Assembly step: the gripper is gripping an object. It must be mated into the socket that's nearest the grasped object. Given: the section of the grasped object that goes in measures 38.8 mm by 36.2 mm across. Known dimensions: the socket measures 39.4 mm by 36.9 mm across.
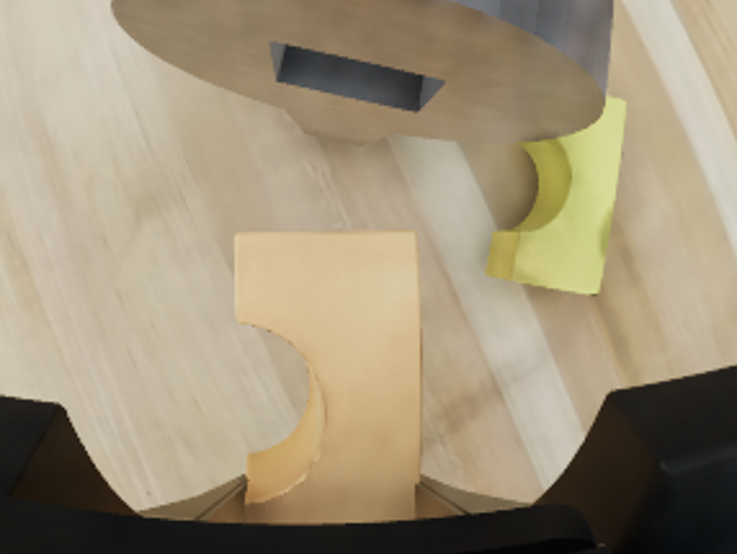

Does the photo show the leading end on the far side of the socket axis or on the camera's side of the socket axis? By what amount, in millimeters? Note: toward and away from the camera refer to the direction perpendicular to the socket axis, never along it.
Unclear from this view: probably between 4.0 mm to the camera's side and 7.0 mm to the far side. A closer look or another angle would help.
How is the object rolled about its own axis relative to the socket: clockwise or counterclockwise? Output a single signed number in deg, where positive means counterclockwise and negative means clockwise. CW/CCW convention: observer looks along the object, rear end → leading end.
-4
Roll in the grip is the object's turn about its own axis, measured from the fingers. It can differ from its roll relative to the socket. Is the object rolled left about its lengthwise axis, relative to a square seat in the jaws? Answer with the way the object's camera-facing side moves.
No
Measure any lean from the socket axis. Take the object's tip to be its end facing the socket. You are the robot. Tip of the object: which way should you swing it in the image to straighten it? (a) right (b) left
a
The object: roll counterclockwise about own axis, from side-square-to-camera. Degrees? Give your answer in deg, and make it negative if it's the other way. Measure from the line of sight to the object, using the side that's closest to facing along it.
-6
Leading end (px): (319, 232)
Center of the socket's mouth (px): (352, 81)
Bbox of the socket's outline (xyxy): [268, 40, 447, 113]
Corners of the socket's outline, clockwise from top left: (268, 40), (447, 80), (417, 113), (276, 81)
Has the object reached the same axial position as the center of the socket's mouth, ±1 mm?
No
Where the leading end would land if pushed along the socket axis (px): (353, 80)
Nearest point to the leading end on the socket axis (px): (318, 231)
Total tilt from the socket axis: 13°
